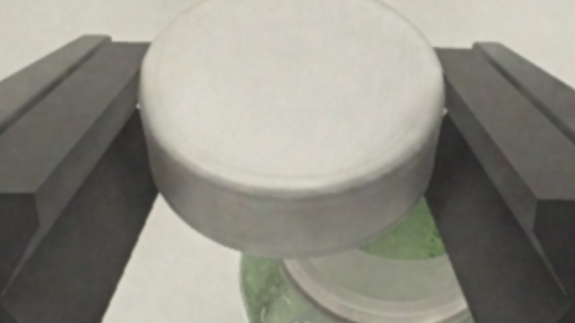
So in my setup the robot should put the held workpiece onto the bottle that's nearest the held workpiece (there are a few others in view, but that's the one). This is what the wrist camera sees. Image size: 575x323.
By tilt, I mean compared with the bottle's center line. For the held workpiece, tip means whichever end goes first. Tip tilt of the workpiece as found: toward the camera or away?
As found, the tip is tilted 6.4° toward the camera.
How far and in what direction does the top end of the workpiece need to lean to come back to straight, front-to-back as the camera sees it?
6.4° toward the camera
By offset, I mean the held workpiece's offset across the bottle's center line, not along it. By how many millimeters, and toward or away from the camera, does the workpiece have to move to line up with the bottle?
2.6 mm away from the camera.
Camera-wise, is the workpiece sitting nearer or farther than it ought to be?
nearer
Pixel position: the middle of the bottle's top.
(402, 169)
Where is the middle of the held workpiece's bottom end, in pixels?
(292, 142)
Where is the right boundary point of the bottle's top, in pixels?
(516, 180)
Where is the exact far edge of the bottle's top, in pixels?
(408, 79)
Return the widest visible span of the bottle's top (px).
228
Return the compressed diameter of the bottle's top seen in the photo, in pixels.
189
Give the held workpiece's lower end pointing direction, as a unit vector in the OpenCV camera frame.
[-0.03, 0.52, 0.85]
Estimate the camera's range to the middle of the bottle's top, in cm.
11.6 cm
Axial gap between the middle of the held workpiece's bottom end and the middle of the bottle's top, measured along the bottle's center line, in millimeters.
7.6 mm
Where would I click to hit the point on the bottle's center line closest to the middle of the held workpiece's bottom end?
(408, 139)
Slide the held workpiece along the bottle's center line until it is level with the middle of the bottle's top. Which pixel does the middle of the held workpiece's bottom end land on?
(293, 172)
